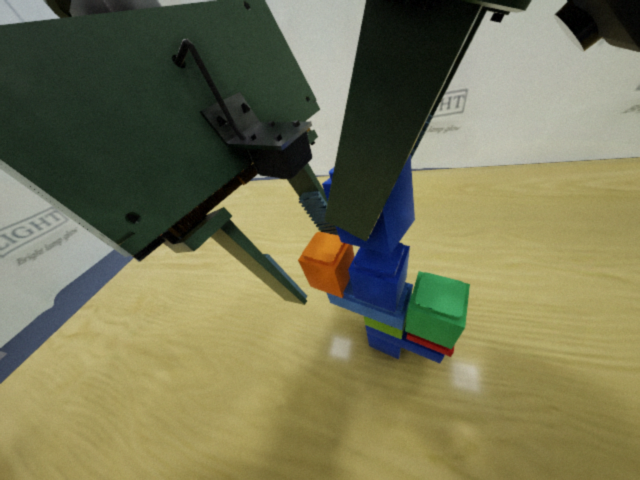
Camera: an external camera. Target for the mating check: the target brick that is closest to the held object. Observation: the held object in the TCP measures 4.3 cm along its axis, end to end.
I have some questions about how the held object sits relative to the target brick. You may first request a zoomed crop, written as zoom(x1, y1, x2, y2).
zoom(310, 180, 420, 290)
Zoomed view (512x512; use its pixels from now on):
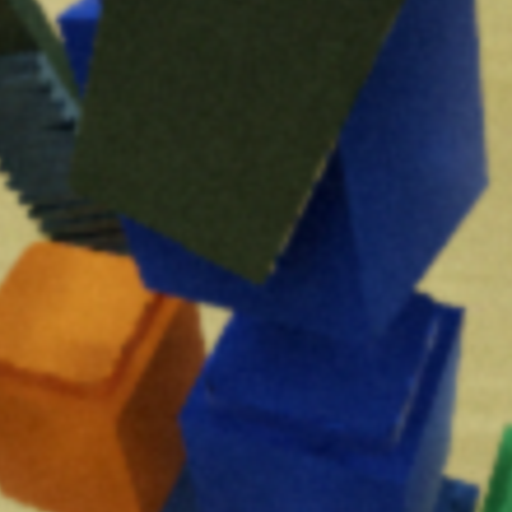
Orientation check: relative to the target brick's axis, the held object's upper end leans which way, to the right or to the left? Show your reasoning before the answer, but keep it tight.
Leading end at (312, 239)
10 mm back along its center line: (299, 173)
If it were straight, that would be at (309, 180)
The difference has a component of 9.5 px to the left
At about 8.52 px/mm, that's 9.5 / 8.52 = 1.1 mm
Its upper end leans asin(1.1 / 10) = 6° that way, so its leading end points to the right
Final answer: Left
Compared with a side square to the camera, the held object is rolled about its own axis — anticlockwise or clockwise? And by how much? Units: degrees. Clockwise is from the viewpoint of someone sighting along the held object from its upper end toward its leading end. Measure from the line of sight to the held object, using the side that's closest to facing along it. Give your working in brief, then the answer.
Across its leading end, its midline runs from (208, 219) to (435, 261)
Square to the camera, that would run from (189, 262) to (444, 213)
So it's rolled about 35° clockwise
Final answer: 35 deg clockwise
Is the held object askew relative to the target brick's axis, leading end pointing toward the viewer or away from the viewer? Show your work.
Leading end at (312, 239)
10 mm back along its center line: (299, 173)
If it were straight, that would be at (309, 180)
The difference has a component of 7.9 px away from the viewer
At about 5.42 px/mm, that's 7.9 / 5.42 = 1.5 mm
Its upper end leans asin(1.5 / 10) = 9° that way, so its leading end points toward the viewer
Final answer: Toward
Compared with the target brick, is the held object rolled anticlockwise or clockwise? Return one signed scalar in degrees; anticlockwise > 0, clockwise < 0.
-9
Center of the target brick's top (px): (321, 340)
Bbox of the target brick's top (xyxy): [195, 255, 446, 443]
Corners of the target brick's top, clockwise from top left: (263, 255), (446, 293), (391, 443), (195, 388)
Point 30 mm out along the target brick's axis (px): (314, 180)
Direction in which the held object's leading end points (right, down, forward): [0.30, 0.77, 0.56]
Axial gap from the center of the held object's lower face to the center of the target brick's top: 20.0 mm
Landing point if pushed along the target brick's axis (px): (317, 339)
